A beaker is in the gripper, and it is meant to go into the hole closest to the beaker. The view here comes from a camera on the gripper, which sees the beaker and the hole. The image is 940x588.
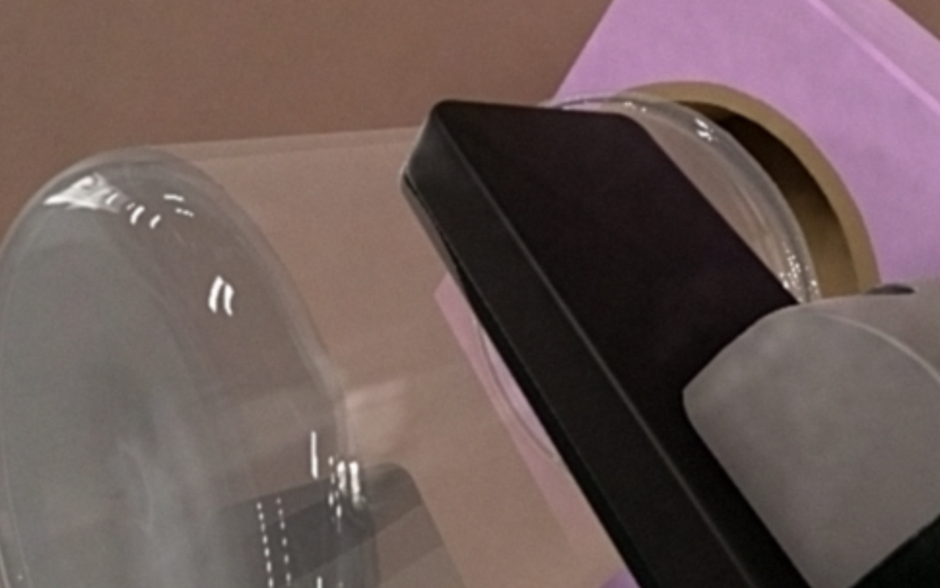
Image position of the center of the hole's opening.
[675, 293]
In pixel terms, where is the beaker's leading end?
[622, 296]
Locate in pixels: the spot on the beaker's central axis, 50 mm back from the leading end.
[217, 451]
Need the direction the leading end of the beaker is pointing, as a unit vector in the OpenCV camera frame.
[0.59, -0.07, 0.80]
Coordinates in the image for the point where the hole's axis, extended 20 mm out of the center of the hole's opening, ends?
[562, 311]
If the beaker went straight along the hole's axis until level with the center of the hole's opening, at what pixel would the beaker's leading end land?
[680, 287]
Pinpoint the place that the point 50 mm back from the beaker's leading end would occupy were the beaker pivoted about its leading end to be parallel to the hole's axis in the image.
[174, 366]
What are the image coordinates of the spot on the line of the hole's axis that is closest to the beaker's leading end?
[618, 302]
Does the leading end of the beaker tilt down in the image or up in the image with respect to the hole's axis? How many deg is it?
Up, 7.2°
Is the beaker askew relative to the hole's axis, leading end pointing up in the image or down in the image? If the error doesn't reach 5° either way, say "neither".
Up
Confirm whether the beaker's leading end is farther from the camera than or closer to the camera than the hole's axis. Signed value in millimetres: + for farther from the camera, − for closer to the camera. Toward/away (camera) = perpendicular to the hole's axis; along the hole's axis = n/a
-1
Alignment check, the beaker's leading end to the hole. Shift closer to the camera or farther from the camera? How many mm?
Farther, 1 mm
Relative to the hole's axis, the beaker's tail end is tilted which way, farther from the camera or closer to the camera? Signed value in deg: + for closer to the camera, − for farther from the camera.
+6.0
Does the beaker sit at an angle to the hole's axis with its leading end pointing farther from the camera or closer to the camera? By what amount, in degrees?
Farther, 6.0°
